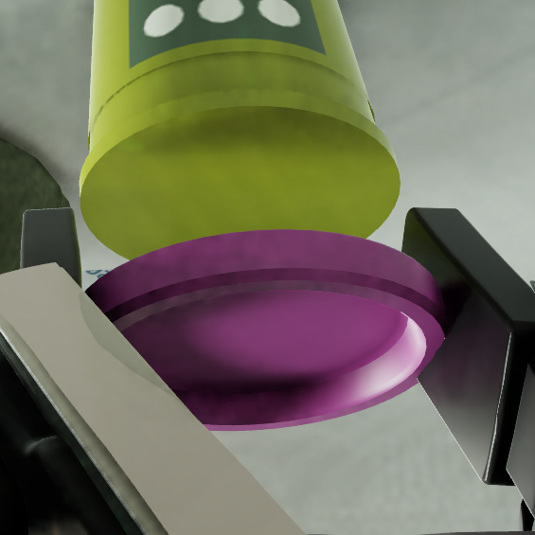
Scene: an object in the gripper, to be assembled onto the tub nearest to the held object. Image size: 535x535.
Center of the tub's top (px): (238, 201)
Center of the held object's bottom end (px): (252, 320)
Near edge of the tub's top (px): (230, 106)
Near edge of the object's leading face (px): (244, 229)
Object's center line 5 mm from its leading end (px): (256, 355)
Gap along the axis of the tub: 20 mm
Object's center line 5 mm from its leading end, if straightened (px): (255, 355)
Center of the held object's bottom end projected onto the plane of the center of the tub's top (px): (240, 193)
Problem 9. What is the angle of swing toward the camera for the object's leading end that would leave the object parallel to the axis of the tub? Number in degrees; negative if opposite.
-1
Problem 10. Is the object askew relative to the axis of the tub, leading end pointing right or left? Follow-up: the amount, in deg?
1° left
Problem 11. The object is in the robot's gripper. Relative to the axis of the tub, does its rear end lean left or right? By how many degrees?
1° right
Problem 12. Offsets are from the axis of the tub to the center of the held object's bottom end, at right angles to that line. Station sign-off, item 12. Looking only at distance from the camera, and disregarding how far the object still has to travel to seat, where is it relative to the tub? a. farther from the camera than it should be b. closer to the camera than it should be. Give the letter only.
b
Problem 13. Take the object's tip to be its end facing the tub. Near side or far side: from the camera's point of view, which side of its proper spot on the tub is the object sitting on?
Near side
